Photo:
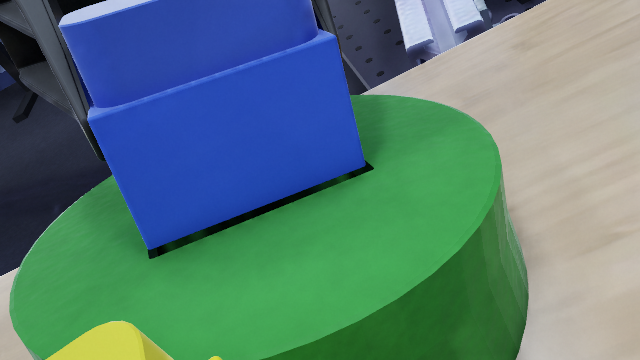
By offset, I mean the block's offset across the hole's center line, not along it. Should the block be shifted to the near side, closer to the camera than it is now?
No
